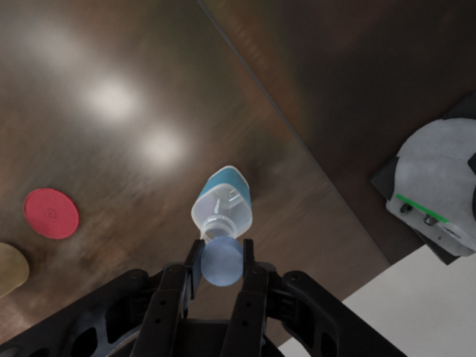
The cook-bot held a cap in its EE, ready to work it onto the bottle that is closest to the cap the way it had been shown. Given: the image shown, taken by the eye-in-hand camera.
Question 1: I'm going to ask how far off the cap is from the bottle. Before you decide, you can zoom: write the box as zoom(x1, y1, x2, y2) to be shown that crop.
zoom(180, 210, 280, 310)
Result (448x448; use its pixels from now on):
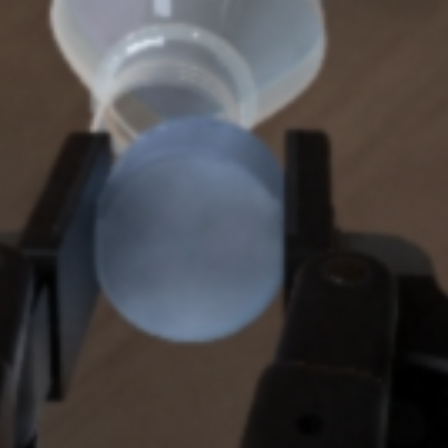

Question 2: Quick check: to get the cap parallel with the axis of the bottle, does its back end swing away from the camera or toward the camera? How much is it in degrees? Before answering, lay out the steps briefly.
Leading end at (198, 207)
10 mm back along its center line: (192, 231)
If it were straight, that would be at (193, 245)
The difference has a component of 13.3 px toward the camera
At about 5.54 px/mm, that's 13.3 / 5.54 = 2.4 mm
Its back end leans asin(2.4 / 10) = 14° that way, so its leading end points away from the camera
=> 14° away
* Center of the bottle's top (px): (164, 146)
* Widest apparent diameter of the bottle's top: 150 px
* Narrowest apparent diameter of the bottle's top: 131 px
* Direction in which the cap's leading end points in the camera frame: [0.02, -0.02, 1.00]
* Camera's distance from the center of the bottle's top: 18.5 cm
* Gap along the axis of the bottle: 14.3 mm
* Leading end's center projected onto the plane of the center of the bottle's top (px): (204, 159)
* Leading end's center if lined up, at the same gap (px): (154, 192)
